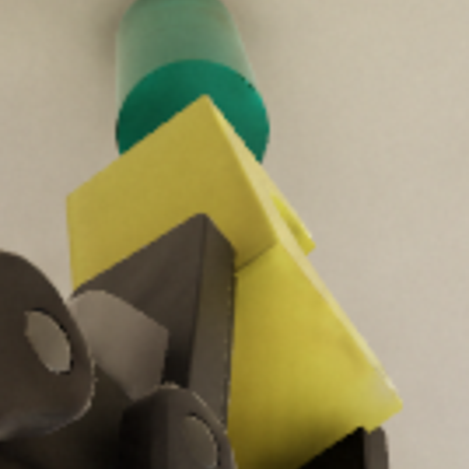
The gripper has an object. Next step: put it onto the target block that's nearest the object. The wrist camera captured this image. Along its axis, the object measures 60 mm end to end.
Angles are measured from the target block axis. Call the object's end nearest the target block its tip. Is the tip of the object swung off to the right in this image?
No.
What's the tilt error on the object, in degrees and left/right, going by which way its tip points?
4.6° left
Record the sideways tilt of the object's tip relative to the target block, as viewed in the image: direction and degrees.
Left, 4.6°
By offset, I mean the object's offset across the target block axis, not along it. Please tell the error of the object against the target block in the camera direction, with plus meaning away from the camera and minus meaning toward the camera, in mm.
+5.5 mm
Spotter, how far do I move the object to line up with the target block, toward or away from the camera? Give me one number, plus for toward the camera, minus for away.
+5.5 mm
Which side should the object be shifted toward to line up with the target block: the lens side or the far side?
the lens side
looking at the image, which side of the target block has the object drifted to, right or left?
left
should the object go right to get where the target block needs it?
yes
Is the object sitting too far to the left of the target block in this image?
Yes
